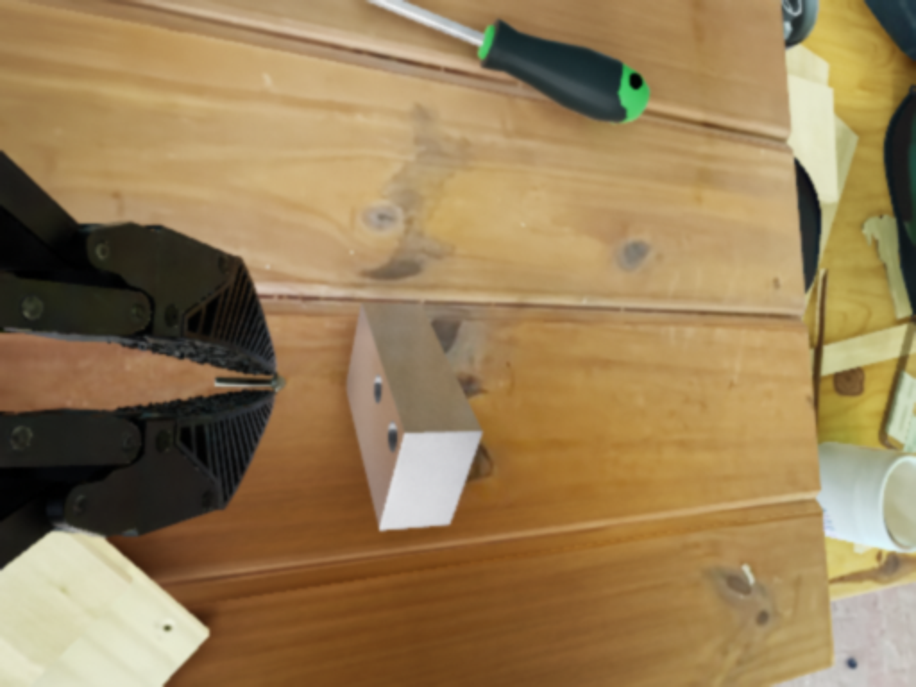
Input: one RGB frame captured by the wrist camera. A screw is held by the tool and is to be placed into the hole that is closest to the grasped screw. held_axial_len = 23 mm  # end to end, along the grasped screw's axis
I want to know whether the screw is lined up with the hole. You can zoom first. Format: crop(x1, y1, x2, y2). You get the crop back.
crop(180, 250, 470, 540)
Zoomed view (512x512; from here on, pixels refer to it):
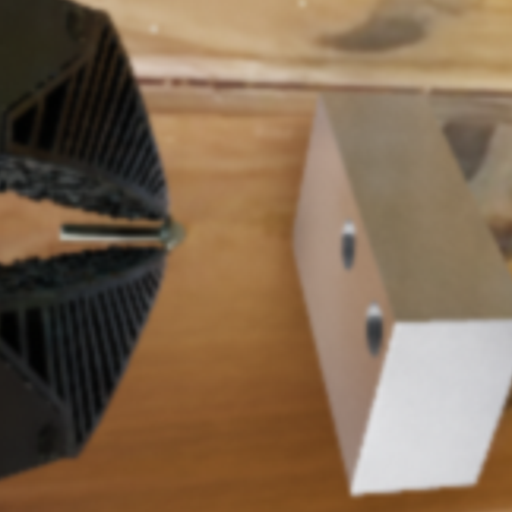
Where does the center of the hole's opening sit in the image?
(348, 244)
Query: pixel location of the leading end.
(185, 234)
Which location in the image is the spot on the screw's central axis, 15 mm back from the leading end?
(104, 233)
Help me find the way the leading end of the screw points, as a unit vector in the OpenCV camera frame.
[0.93, 0.04, 0.36]
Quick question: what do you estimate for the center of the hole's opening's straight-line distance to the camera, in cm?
22.2 cm
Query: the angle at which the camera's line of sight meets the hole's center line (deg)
75
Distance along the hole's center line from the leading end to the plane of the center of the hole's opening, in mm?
34 mm
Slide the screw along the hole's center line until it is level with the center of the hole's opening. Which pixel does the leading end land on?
(352, 236)
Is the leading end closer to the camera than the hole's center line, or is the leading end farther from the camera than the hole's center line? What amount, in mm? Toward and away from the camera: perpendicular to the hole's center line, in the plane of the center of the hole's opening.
Unclear from this view: somewhere between 12 mm closer and 0 mm. A closer look or another angle would help.
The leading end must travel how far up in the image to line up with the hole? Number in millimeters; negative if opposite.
-2
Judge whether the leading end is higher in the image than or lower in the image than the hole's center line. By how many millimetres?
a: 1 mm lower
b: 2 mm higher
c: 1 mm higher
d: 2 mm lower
b
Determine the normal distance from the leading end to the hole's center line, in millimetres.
4
